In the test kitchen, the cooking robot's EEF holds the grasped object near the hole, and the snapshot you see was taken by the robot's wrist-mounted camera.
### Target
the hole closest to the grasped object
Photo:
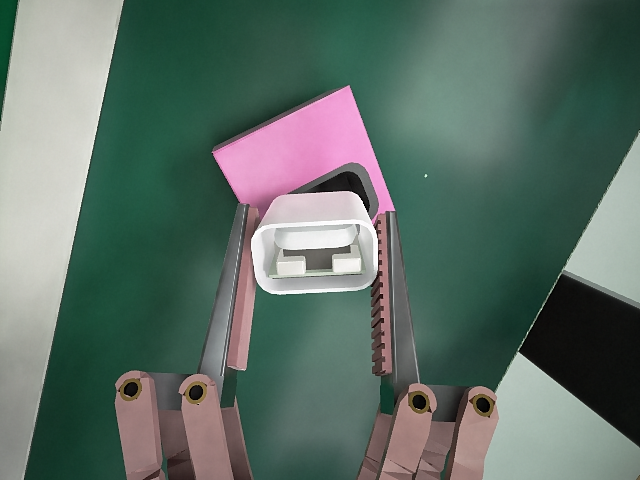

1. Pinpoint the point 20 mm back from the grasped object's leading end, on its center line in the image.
(316, 233)
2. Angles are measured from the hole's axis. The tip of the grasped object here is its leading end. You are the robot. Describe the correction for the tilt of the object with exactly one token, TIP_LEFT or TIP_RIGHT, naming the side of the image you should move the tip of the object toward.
TIP_LEFT
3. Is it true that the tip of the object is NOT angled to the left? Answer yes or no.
yes
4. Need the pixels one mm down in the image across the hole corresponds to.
1.8
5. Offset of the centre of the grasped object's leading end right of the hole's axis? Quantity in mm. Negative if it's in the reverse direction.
-10.6
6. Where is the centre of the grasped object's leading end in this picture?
(317, 219)
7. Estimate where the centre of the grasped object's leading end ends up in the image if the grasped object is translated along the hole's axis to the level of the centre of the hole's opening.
(308, 209)
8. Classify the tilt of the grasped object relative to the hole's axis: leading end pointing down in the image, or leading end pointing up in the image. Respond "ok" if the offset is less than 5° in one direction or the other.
ok
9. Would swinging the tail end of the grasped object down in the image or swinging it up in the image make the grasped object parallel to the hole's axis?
Up
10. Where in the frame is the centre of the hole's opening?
(327, 209)
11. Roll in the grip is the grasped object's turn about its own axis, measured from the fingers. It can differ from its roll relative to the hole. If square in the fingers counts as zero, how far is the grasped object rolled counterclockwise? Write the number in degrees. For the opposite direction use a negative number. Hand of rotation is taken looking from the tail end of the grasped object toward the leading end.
6
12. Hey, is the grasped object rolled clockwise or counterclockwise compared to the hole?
Clockwise
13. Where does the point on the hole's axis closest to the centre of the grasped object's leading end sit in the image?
(338, 219)
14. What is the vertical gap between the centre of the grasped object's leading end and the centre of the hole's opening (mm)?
19.4
